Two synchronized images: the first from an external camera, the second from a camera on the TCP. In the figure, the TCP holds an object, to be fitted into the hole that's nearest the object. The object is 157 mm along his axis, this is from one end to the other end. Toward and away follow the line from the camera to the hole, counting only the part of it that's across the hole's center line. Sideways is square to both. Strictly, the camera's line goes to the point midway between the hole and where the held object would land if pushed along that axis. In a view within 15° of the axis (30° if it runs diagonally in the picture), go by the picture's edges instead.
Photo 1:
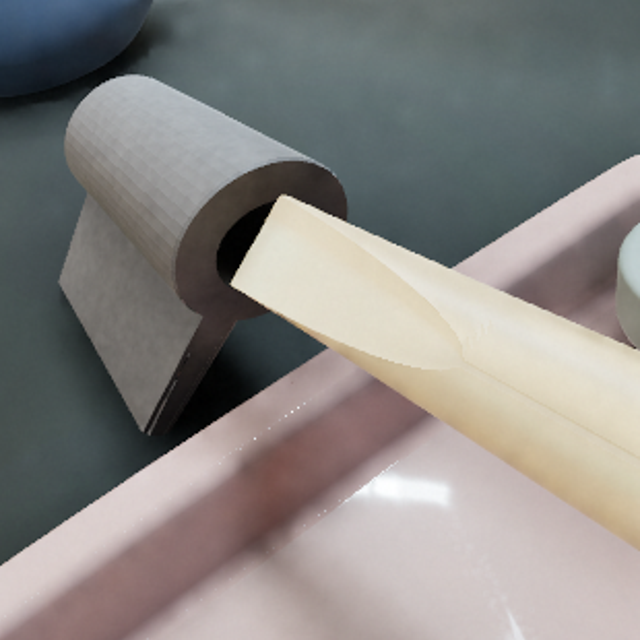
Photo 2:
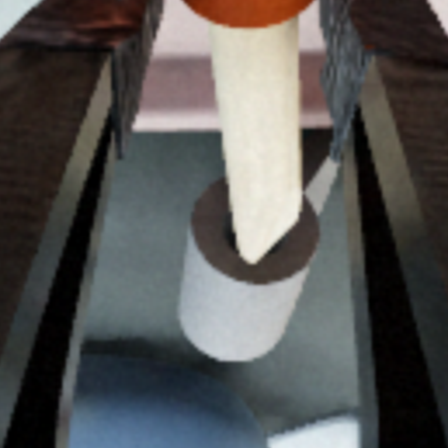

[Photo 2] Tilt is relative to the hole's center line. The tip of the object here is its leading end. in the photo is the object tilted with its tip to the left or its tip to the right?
right
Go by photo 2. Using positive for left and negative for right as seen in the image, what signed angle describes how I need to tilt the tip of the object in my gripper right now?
9.0°
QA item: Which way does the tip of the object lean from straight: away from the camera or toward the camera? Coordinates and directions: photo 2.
The tip leans 2.6° away from the camera.
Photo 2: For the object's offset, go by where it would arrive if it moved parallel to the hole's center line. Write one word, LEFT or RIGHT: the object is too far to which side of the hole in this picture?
RIGHT
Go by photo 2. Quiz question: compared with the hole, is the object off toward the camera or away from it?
Toward it
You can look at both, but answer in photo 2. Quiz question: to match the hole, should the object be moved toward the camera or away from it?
Away from it
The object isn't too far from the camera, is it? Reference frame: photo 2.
No, it isn't.
